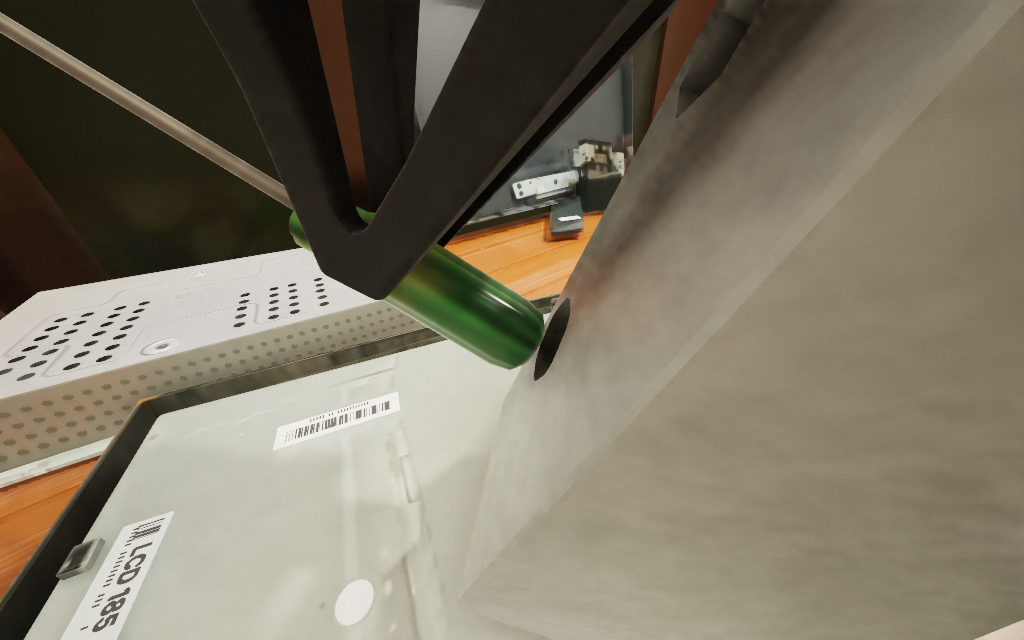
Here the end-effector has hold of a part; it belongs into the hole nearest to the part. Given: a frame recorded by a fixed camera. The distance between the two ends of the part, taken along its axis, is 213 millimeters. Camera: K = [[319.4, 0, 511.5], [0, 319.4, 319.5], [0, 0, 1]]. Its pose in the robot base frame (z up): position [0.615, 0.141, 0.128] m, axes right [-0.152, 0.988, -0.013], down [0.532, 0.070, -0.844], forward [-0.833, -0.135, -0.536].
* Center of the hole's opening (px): [551, 339]
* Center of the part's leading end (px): [536, 348]
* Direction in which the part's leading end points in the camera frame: [0.85, 0.52, 0.07]
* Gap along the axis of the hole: 2 mm
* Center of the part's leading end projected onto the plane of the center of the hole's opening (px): [544, 351]

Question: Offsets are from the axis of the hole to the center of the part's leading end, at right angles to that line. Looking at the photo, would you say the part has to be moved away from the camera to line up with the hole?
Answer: No

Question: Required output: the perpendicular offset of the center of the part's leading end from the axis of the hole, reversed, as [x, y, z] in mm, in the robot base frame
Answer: [-0.4, 1.5, 3.7]

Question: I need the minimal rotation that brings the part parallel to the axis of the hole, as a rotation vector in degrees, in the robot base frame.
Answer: [8, 2, 5]

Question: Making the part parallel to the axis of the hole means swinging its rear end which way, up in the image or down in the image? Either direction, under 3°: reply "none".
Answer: Down

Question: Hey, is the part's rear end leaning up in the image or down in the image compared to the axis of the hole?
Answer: Up

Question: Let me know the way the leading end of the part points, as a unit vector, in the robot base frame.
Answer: [0.09, 0.87, -0.49]
